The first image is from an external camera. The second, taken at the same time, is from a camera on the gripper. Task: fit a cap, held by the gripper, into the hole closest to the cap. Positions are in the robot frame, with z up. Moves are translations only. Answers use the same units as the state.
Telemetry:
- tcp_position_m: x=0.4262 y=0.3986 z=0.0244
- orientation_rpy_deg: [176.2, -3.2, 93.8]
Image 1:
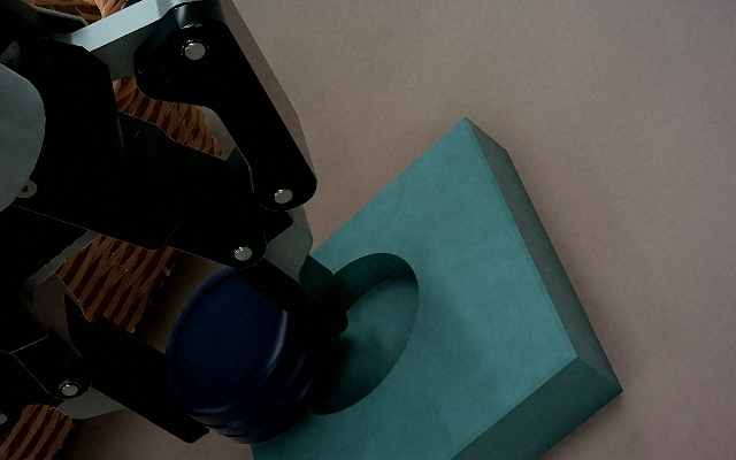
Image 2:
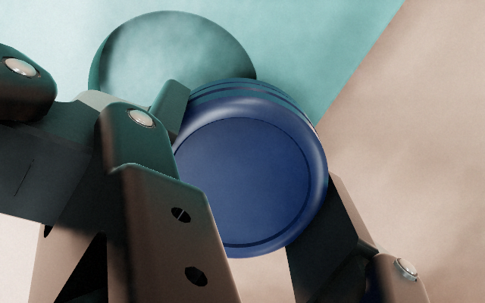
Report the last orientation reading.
[176.2, -3.2, 93.8]
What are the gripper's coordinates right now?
x=0.4262 y=0.3986 z=0.0244
